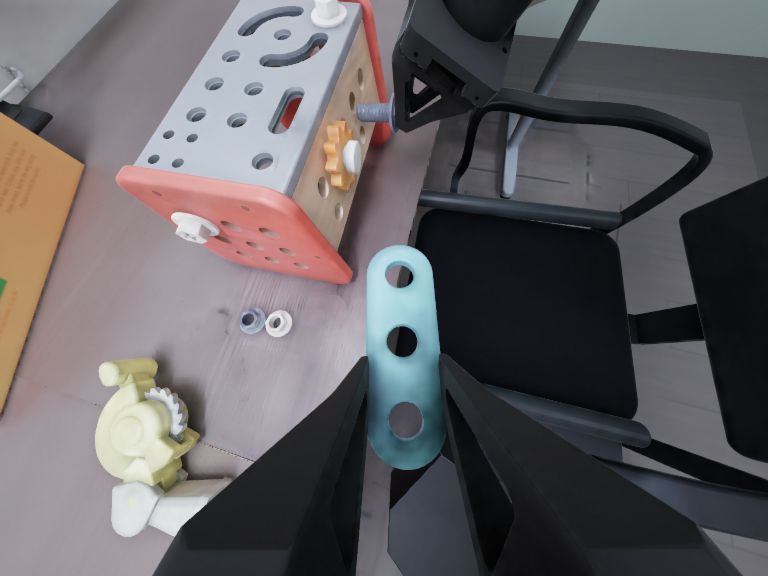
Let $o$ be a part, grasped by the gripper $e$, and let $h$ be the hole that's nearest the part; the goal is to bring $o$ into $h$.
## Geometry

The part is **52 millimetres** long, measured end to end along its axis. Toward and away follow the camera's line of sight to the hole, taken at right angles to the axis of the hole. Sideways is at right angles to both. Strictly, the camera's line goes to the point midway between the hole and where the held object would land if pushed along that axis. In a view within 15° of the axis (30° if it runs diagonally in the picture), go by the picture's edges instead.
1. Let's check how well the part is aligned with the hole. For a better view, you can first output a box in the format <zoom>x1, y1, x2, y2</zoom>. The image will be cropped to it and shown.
<zoom>320, 70, 420, 170</zoom>
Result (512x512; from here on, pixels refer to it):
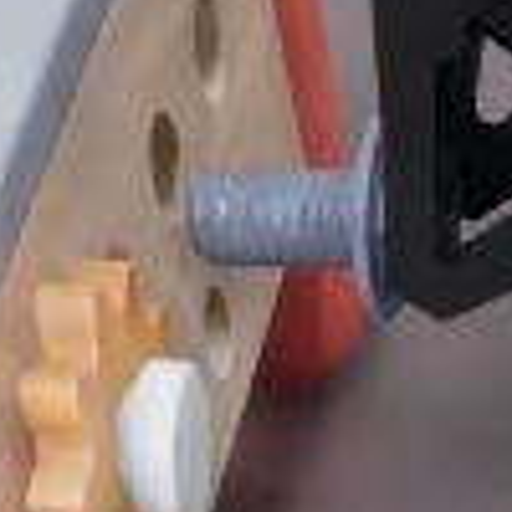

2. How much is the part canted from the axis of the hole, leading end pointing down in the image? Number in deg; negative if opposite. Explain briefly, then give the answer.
Leading end at (200, 216)
50 mm back along its center line: (436, 217)
If it were straight, that would be at (441, 199)
The difference has a component of 17.0 px down in the image
At about 6.55 px/mm, that's 17.0 / 6.55 = 2.6 mm
Its rear end leans asin(2.6 / 50) = 3° that way, so its leading end points up in the image
Answer: -3

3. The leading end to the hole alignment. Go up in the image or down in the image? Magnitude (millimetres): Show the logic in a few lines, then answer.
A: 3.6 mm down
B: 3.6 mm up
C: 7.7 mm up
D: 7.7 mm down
Leading end at (200, 216), hole at (168, 169)
Gap along the axis ≈ 3.3 mm
Pushed straight in, it lands at (184, 217)
Its miss has a component of 48.9 px down in the image
Scale that way ≈ 6.36 px/mm
Offset = 48.9 / 6.36 = 7.7 mm
Answer: C

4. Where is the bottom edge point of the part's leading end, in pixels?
(202, 259)

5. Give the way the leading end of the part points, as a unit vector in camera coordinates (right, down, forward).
[-0.94, -0.21, 0.28]
